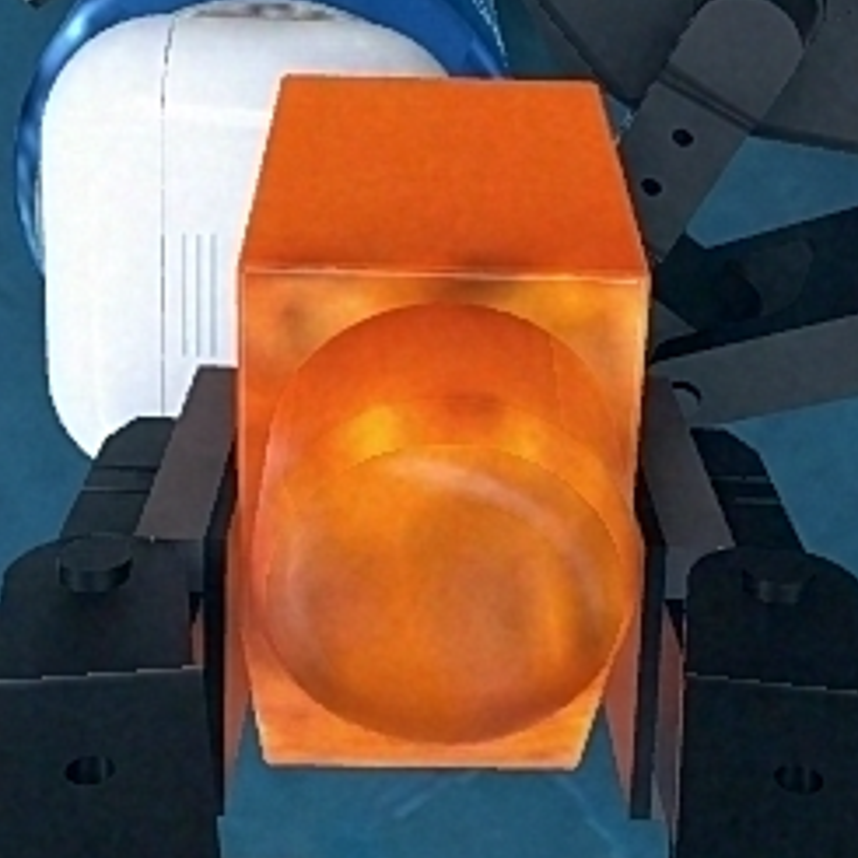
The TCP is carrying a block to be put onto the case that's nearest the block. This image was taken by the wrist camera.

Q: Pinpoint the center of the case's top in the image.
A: (246, 297)

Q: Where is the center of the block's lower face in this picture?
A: (431, 370)

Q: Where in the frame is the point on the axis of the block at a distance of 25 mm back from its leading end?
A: (431, 514)

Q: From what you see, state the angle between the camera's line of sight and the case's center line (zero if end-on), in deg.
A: 25 deg

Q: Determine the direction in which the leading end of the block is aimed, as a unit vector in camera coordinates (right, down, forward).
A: [-0.02, -0.33, 0.94]

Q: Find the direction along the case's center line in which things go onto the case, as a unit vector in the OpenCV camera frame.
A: [-0.02, -0.30, 0.95]

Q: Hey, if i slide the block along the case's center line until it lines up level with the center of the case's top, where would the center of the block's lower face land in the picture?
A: (431, 317)

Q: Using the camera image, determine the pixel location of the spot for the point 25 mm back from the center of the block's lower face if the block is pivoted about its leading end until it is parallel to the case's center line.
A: (431, 507)

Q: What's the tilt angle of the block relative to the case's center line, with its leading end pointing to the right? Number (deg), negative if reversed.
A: 0

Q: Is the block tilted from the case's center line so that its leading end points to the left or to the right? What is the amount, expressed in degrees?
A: 0 deg

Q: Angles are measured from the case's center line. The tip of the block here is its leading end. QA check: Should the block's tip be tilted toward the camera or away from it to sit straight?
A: The tip should be tilted 2° away from the camera.

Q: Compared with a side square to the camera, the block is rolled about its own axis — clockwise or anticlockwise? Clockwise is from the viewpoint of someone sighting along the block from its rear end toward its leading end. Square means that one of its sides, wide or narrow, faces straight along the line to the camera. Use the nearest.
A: Clockwise

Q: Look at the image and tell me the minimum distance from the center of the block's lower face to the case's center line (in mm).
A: 19.3 mm
